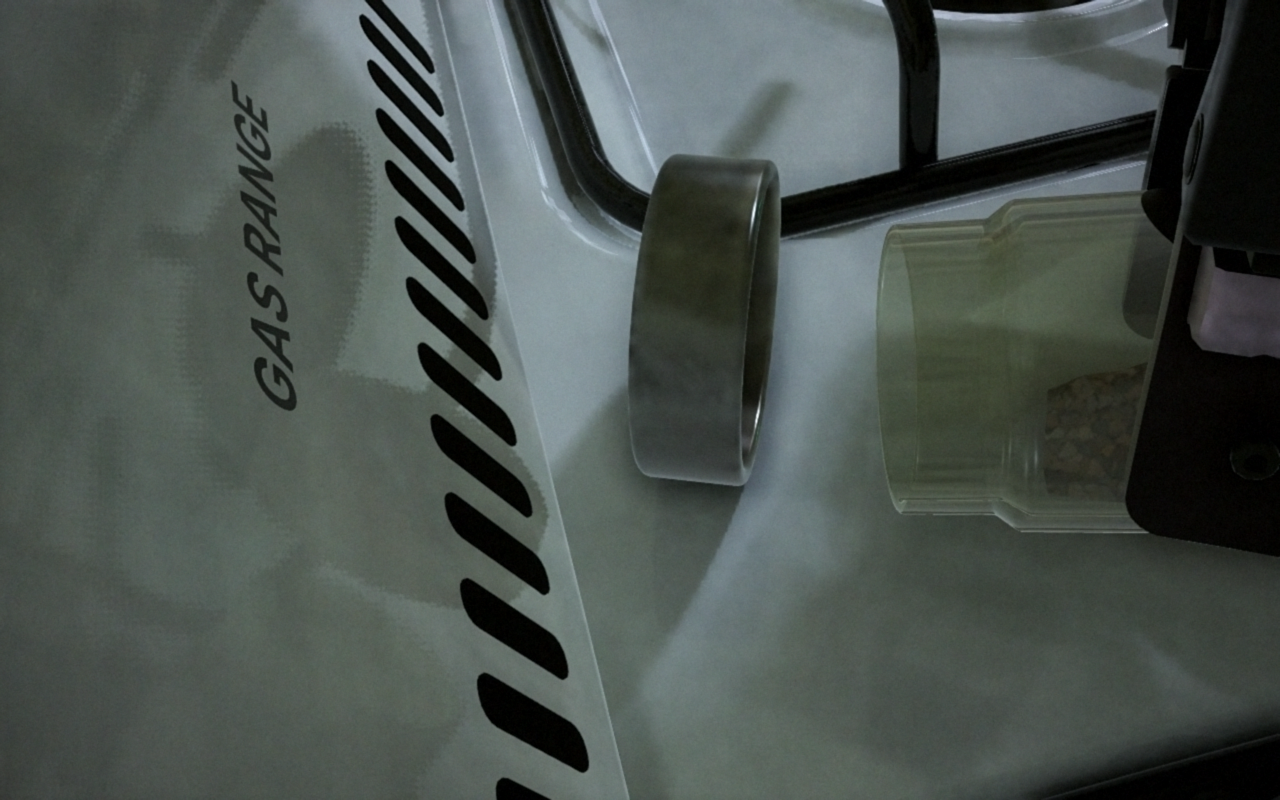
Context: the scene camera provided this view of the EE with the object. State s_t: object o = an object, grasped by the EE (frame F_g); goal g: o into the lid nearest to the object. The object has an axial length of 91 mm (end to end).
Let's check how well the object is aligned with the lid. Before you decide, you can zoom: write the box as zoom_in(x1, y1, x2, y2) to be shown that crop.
zoom_in(560, 0, 1240, 680)
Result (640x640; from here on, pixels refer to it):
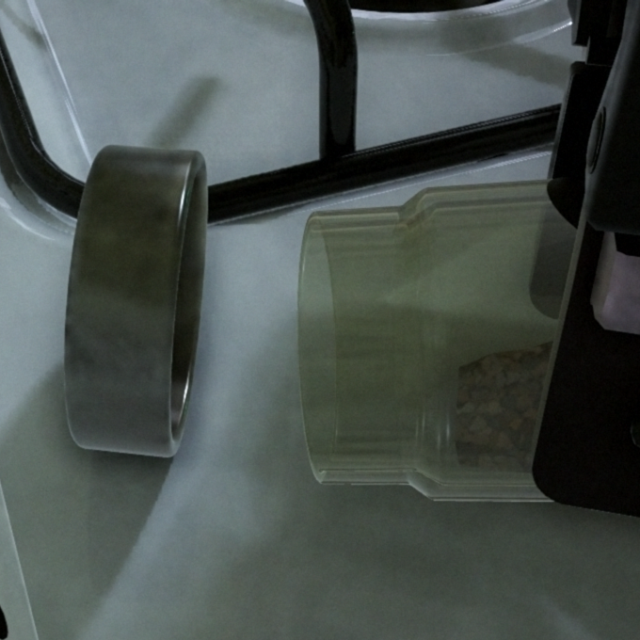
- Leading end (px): (318, 347)
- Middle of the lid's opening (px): (189, 305)
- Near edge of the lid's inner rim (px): (176, 302)
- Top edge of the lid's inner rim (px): (202, 168)
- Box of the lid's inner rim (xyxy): [171, 169, 205, 440]
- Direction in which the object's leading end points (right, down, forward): [-0.95, 0.03, 0.32]
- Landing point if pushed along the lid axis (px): (186, 336)

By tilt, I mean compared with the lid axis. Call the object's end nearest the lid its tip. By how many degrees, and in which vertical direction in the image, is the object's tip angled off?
7° down

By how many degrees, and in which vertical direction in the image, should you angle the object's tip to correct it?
7° up

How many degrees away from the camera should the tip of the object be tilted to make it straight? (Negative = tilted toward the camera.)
-9°

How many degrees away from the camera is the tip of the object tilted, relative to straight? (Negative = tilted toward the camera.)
9°
